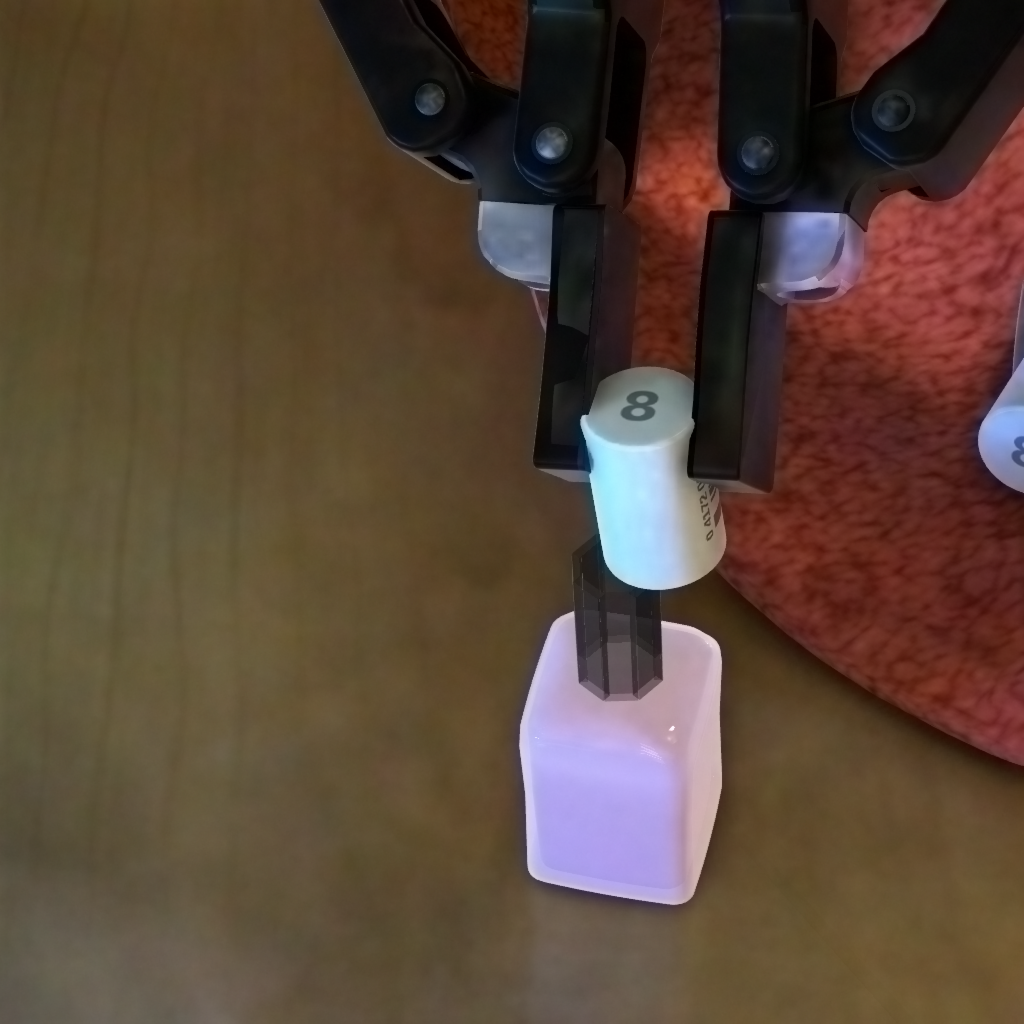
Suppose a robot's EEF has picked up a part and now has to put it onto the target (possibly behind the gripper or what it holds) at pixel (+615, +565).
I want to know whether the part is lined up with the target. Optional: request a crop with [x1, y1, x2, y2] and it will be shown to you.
[480, 350, 800, 670]
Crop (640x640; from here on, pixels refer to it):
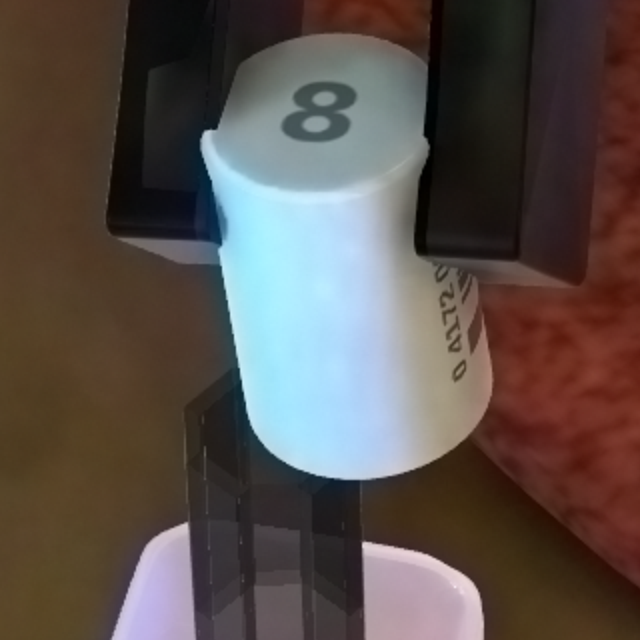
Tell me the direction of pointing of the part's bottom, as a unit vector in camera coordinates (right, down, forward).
[0.15, 0.71, 0.69]
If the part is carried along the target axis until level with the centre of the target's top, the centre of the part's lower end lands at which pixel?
x=371, y=451
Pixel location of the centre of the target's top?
x=271, y=430
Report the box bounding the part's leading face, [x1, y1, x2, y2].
[247, 305, 492, 481]
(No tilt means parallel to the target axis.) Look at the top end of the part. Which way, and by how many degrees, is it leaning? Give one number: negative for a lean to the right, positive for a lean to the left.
+6.2°
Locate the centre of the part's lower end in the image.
x=369, y=392
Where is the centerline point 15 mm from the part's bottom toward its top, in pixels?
x=343, y=241
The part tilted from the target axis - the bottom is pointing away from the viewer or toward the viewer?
Toward
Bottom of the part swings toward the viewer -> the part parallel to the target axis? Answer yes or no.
No
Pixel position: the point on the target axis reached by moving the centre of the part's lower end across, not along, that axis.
x=269, y=371
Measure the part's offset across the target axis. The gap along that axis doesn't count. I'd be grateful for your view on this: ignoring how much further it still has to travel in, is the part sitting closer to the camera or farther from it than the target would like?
closer
